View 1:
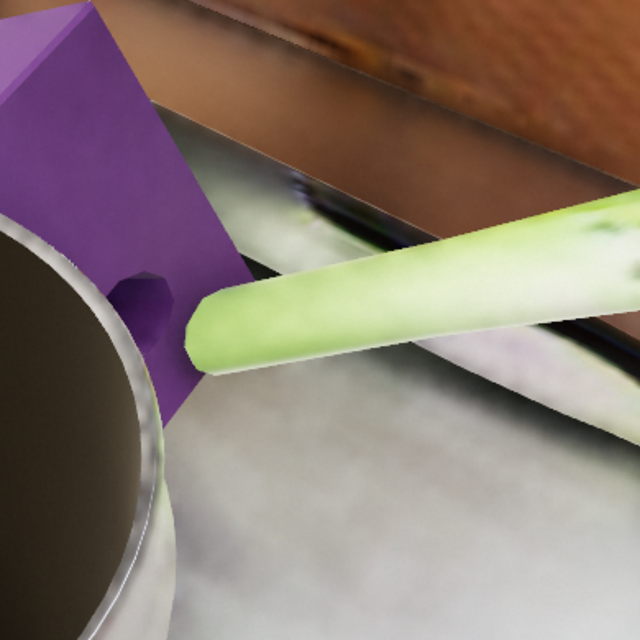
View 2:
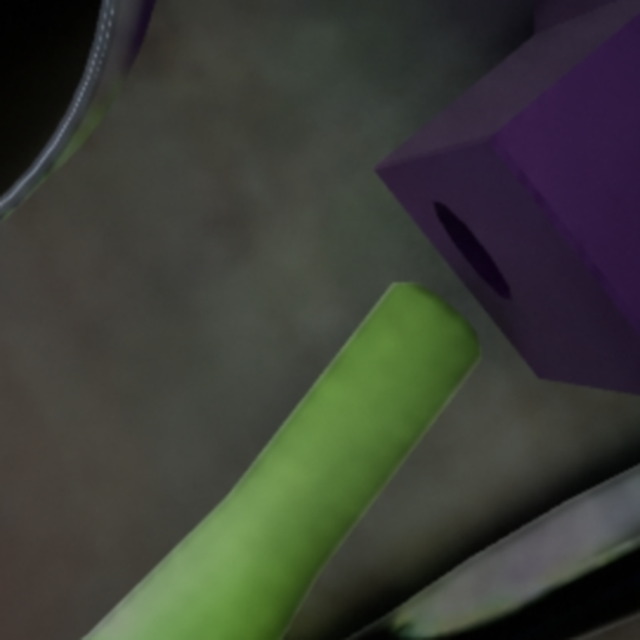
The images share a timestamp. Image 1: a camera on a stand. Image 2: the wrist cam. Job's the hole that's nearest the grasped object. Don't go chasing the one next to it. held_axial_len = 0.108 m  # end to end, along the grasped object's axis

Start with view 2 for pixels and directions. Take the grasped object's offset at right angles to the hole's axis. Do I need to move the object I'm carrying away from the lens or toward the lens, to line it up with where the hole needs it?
I need to move it toward the lens.
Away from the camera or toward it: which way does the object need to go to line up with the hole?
toward
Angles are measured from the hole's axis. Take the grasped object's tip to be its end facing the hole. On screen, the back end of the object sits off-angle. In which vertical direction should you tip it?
Up
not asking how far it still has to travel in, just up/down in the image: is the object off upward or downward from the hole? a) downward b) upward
a
